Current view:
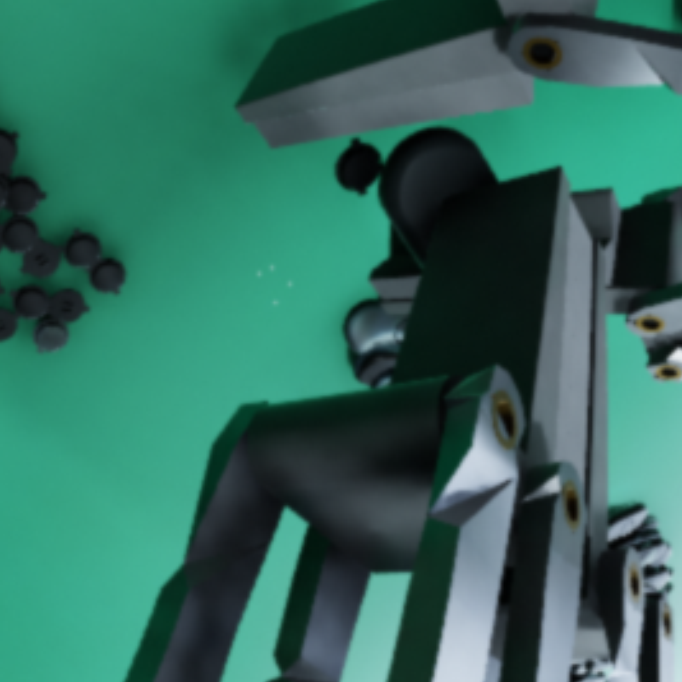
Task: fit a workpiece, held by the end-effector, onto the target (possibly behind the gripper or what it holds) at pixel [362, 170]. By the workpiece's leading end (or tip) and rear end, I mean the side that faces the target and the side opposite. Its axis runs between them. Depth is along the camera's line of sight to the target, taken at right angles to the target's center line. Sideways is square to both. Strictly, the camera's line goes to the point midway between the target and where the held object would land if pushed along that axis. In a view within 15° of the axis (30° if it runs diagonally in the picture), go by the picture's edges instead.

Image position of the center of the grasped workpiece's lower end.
(459, 227)
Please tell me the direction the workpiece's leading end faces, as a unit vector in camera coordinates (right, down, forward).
[-0.49, -0.38, 0.78]
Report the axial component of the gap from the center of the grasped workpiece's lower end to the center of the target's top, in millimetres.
35
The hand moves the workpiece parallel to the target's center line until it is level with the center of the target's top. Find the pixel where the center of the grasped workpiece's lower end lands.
(379, 159)
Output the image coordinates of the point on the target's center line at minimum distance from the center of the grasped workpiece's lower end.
(440, 240)
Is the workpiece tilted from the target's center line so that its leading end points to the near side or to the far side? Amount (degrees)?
5° to the far side
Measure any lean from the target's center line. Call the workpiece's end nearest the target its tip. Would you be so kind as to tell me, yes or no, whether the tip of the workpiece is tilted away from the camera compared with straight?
Yes
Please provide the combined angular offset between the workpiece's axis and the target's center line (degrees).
5
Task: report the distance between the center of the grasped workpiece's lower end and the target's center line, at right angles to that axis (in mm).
5
